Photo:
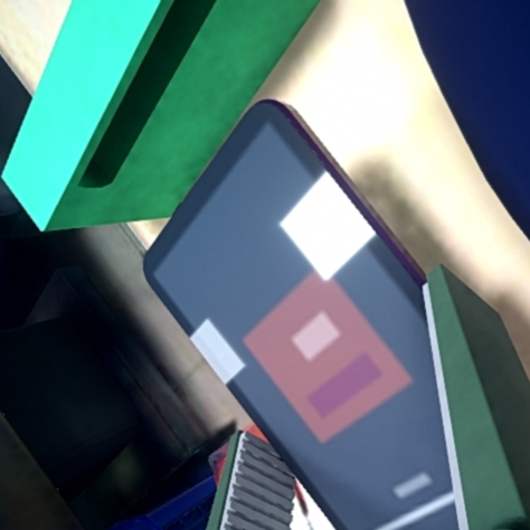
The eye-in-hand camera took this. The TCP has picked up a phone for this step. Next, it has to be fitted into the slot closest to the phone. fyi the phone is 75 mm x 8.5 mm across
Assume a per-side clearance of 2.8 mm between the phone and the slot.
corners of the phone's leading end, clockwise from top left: (253, 94), (270, 97), (155, 255), (137, 259)
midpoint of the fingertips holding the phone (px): (349, 366)
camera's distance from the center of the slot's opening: 19.1 cm
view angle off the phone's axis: 65.2°
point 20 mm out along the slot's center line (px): (180, 146)
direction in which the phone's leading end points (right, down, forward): [-0.61, -0.79, 0.04]
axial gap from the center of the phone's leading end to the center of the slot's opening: 36.0 mm
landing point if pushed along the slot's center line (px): (127, 93)

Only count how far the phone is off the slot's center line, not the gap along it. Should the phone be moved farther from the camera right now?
Yes

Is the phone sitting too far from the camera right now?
No

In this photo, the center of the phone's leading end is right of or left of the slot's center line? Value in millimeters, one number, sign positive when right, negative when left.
-3.3

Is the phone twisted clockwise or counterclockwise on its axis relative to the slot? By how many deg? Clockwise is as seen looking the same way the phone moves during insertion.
clockwise, 0.8°

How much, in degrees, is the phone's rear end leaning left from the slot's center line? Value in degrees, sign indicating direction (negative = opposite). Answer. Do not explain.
-0.6

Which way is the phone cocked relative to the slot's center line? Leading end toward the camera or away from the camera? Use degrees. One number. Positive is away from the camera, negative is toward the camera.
-1.0
